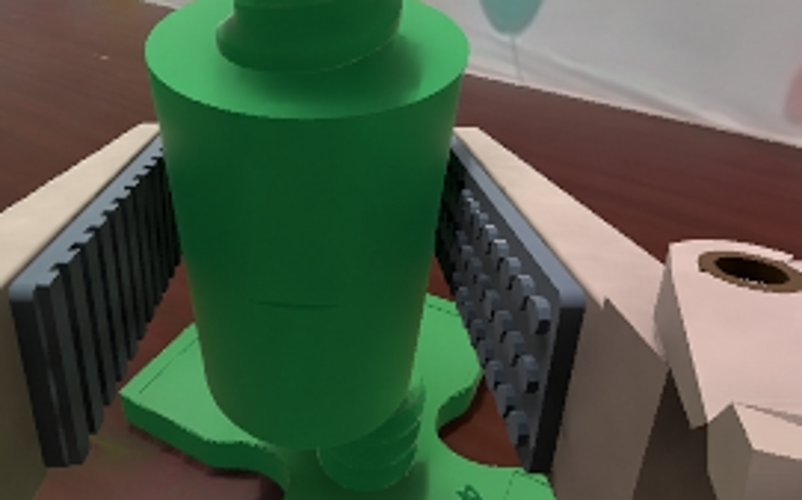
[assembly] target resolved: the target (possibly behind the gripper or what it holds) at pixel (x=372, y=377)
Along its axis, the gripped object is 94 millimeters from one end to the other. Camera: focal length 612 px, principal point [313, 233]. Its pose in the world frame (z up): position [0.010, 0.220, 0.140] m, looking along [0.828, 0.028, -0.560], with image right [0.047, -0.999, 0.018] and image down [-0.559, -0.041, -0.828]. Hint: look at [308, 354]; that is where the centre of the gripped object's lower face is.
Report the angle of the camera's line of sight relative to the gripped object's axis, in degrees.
37.8

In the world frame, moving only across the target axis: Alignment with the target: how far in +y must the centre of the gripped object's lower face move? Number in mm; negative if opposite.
-13.9

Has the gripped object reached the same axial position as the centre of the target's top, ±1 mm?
no

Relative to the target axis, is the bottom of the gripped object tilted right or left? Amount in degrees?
0.3° right

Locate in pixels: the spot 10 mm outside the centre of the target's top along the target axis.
[375, 344]

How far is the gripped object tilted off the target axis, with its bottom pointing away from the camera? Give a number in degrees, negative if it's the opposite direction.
7.0

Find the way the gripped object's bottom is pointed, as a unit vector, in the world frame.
[0.12, -0.01, -0.99]

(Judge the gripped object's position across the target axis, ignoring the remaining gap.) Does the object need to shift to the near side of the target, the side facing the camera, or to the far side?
far

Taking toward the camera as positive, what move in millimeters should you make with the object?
-5.8 mm

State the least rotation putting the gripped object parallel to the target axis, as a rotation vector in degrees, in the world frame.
[1, 7, 0]

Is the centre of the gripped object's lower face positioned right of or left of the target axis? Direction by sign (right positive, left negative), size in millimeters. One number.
-13.7

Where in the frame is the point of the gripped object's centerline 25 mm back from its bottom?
[308, 266]

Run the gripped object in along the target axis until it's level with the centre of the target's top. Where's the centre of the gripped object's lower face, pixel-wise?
[307, 393]
